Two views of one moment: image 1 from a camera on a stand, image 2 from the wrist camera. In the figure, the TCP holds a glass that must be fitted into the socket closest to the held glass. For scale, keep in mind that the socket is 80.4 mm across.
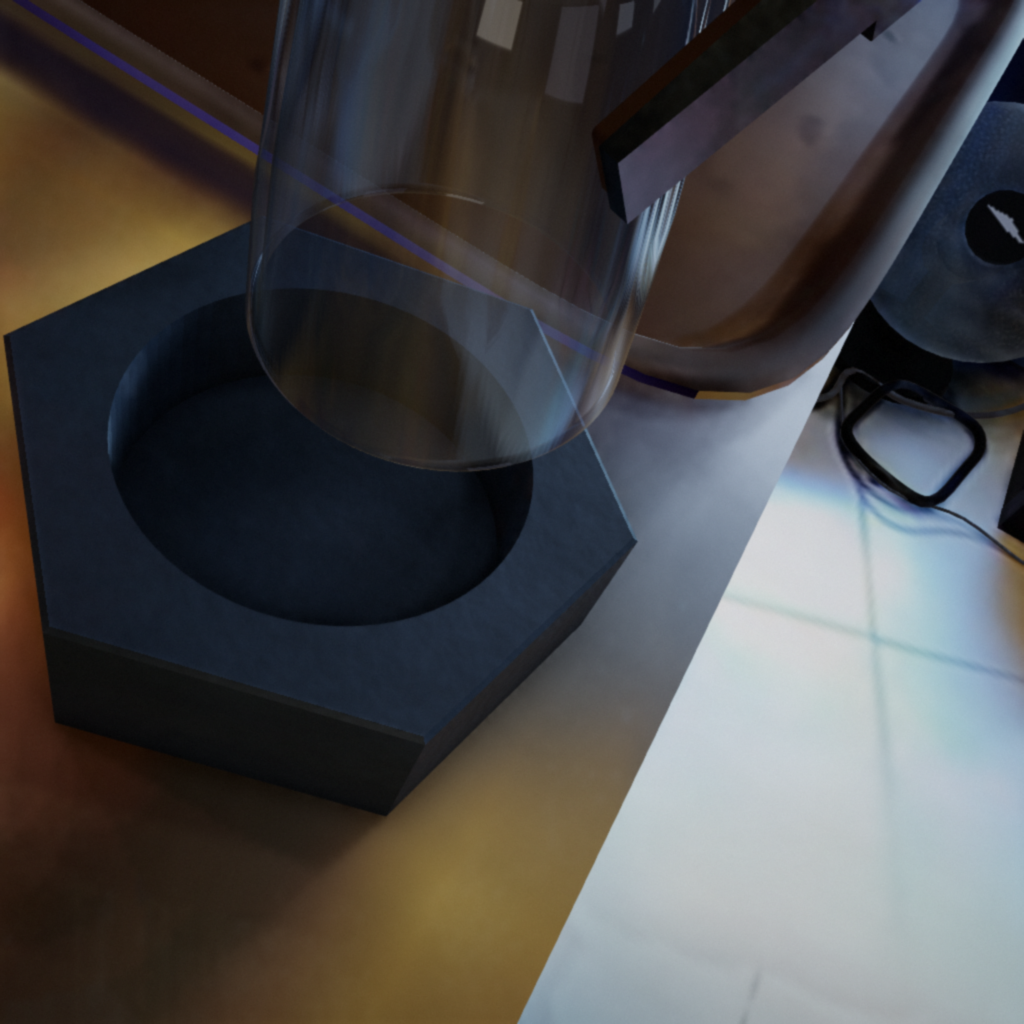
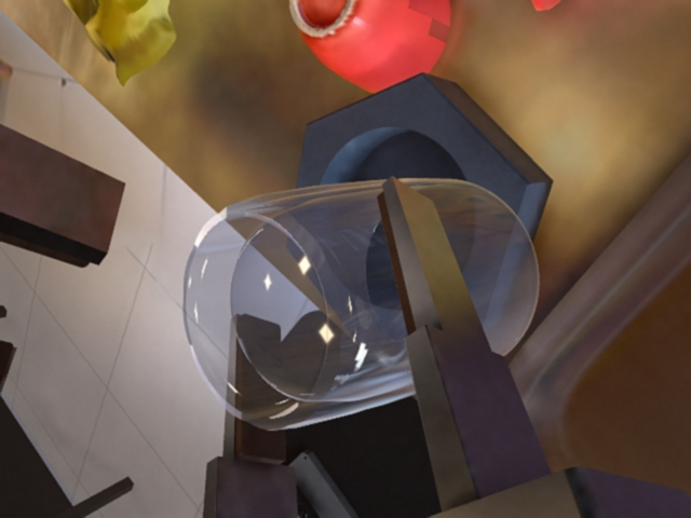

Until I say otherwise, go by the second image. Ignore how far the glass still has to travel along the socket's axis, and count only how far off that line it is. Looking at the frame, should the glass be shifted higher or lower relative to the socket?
Higher
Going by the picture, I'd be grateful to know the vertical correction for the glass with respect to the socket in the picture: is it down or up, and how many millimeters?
Up, 29 mm
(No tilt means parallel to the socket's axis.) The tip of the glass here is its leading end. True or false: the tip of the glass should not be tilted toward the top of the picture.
False
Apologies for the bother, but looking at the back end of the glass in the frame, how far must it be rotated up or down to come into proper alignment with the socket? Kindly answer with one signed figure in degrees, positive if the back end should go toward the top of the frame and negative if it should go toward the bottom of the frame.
-5.4°
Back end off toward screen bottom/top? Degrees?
Toward screen top, 5.4°
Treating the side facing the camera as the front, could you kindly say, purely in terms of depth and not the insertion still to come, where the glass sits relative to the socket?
In front of it
